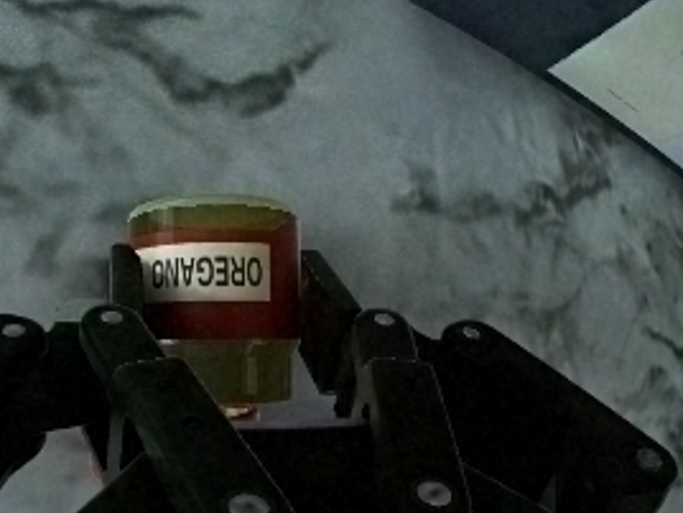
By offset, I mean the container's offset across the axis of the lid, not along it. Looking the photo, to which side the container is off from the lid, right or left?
Right
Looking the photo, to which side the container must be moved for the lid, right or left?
Left
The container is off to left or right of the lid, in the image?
Right
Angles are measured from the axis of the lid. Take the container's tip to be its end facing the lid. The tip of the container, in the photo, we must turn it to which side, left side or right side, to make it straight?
right
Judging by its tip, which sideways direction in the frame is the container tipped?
Left
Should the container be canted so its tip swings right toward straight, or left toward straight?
Right
